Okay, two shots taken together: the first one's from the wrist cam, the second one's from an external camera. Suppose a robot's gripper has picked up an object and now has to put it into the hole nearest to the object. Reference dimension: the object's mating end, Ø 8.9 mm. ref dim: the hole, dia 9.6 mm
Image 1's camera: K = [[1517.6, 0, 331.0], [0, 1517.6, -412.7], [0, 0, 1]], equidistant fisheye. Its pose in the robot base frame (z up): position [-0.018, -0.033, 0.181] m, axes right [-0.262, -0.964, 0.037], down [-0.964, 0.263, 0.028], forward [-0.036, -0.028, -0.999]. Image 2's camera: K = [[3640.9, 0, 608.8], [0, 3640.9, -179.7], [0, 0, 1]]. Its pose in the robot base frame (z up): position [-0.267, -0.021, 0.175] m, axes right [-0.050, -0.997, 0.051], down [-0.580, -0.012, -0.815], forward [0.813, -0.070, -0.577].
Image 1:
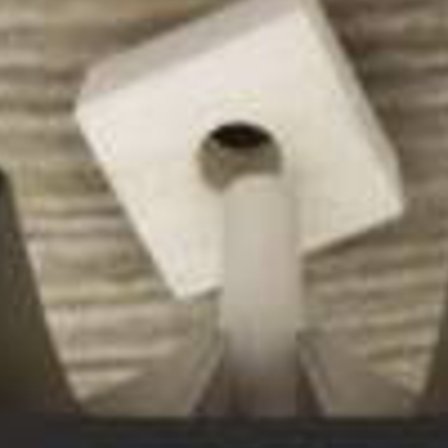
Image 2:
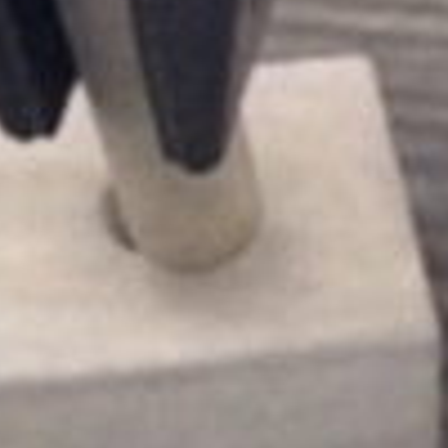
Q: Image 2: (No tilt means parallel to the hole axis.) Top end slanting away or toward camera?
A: toward
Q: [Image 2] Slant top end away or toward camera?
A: away
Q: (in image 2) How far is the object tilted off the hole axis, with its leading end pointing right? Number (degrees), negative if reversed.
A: 7
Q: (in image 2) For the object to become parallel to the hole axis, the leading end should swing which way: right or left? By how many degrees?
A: 7 degrees left
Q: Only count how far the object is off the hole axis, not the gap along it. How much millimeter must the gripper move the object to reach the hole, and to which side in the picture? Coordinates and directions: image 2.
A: 1.2 mm to the left
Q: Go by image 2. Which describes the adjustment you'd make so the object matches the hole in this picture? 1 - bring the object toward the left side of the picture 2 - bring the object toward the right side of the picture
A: 1
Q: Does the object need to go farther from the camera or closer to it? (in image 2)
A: Farther from the camera, by 4.1 mm.
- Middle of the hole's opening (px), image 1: [239, 162]
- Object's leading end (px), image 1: [260, 197]
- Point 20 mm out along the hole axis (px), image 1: [236, 235]
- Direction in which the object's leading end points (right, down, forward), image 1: [-0.03, -0.39, 0.92]
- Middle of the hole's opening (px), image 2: [178, 203]
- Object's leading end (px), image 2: [196, 216]
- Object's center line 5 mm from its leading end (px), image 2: [186, 179]
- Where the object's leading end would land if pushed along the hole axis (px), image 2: [197, 245]
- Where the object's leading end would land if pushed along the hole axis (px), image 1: [261, 188]
